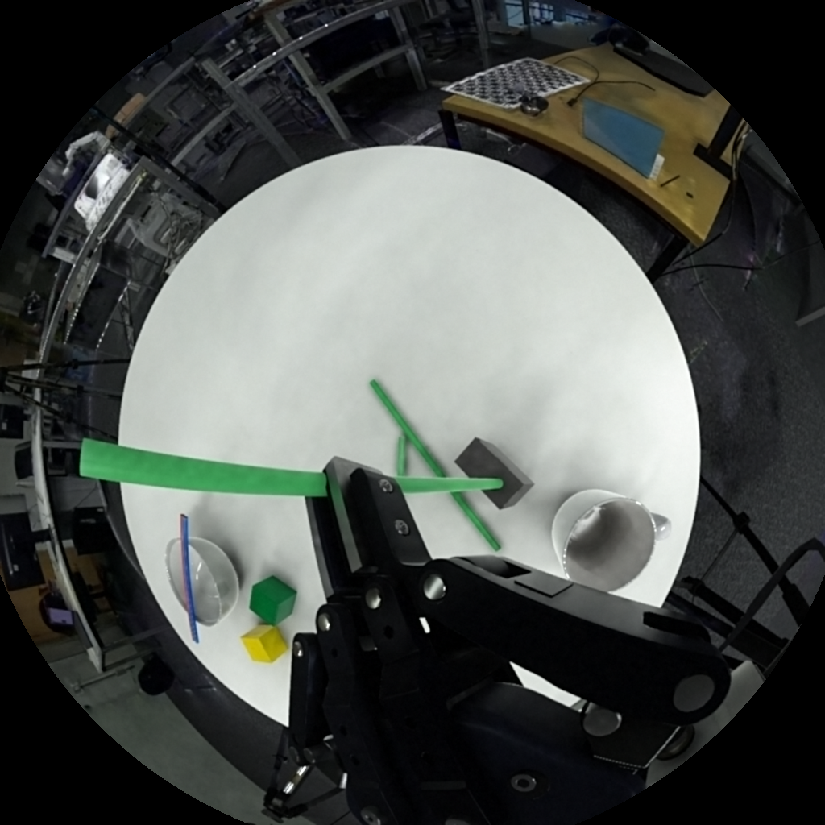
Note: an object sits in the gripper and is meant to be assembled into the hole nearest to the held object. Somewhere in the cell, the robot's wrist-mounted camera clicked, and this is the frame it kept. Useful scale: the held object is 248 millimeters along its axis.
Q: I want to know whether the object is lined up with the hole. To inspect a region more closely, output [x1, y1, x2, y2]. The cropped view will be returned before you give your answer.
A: [450, 440, 550, 540]
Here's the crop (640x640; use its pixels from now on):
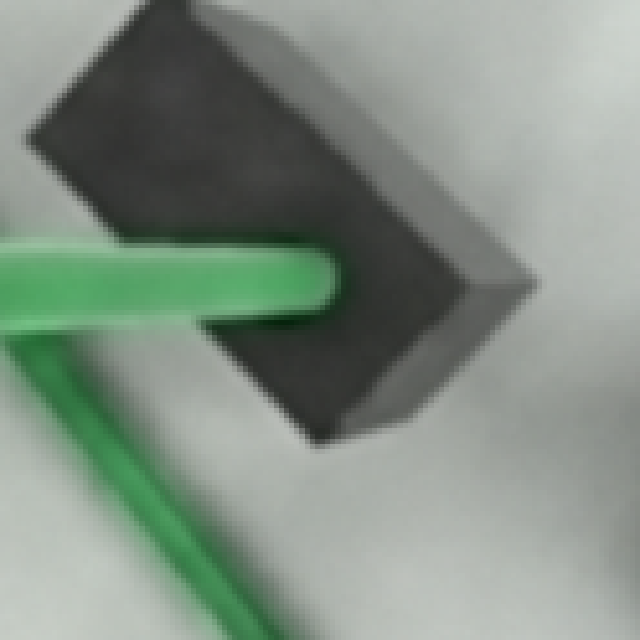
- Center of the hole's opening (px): [285, 283]
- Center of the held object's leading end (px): [306, 279]
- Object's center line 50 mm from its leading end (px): [162, 286]
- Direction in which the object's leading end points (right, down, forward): [0.55, 0.20, 0.81]
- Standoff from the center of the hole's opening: 3.9 mm
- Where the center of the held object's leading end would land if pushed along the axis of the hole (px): [315, 279]
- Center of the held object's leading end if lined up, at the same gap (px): [276, 283]

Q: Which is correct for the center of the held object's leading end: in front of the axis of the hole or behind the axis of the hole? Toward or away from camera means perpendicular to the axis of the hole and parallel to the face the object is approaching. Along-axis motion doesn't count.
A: In front

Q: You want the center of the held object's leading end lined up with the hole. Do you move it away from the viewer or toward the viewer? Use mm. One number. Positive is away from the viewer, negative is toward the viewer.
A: 4.1
